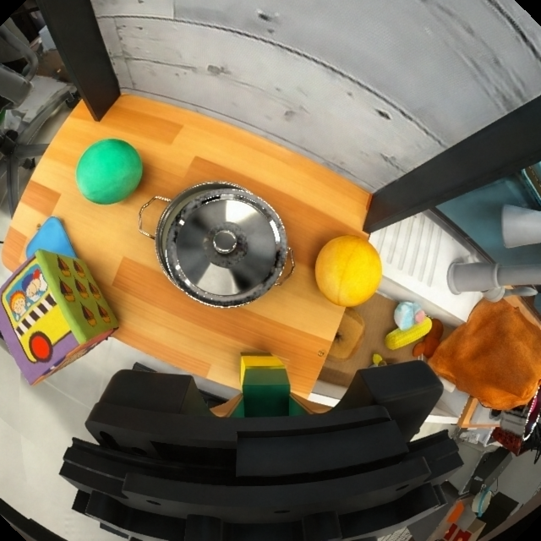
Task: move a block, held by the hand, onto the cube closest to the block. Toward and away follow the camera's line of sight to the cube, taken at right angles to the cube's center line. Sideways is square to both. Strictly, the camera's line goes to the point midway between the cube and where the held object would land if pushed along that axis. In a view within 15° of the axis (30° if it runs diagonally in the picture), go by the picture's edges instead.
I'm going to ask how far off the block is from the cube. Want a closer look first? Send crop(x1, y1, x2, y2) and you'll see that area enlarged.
crop(210, 350, 310, 450)
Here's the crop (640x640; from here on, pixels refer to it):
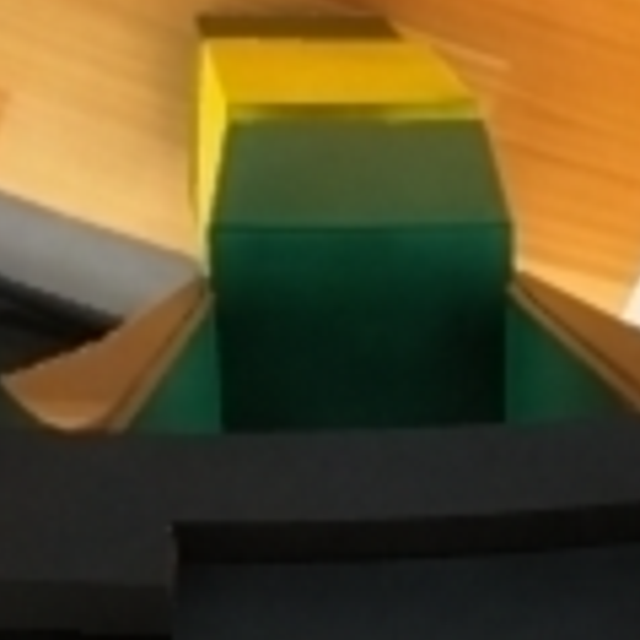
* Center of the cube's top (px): (349, 223)
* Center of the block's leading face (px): (356, 235)
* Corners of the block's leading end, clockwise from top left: (223, 117), (487, 116), (482, 343), (230, 345)
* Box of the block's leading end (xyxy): [223, 116, 487, 345]
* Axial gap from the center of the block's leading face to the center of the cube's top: 4.3 mm
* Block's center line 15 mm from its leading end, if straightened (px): (381, 288)
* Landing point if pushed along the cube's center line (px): (349, 222)
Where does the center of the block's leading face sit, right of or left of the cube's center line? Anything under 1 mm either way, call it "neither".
neither
